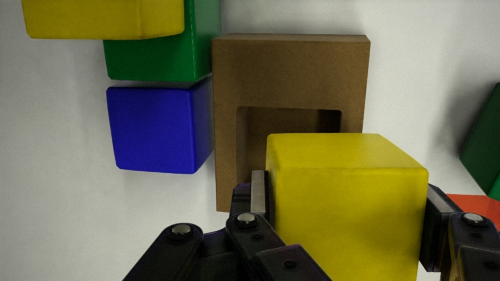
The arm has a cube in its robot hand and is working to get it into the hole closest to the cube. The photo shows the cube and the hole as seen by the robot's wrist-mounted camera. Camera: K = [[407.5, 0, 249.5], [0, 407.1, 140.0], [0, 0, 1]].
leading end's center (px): x=320, y=185
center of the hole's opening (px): x=286, y=156
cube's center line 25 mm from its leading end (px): x=330, y=208
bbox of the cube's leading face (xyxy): [264, 131, 381, 235]
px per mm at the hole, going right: 1.9
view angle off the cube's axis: 23°
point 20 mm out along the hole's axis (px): x=281, y=171
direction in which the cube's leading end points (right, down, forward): [0.01, -0.26, 0.97]
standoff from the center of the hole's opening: 33.2 mm
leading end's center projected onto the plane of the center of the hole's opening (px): x=323, y=158
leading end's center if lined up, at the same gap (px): x=277, y=183
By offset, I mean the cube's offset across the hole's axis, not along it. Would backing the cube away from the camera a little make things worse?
No
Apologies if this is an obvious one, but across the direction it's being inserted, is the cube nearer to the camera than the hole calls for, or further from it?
nearer
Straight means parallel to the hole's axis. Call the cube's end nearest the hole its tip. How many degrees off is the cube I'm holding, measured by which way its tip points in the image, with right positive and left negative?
-10°
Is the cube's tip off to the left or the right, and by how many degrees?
The left, 10°
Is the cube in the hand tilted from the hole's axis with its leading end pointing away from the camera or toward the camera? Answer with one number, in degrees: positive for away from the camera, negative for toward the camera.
6
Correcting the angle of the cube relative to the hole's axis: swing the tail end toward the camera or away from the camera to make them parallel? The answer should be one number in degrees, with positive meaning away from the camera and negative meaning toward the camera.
6
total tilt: 12°
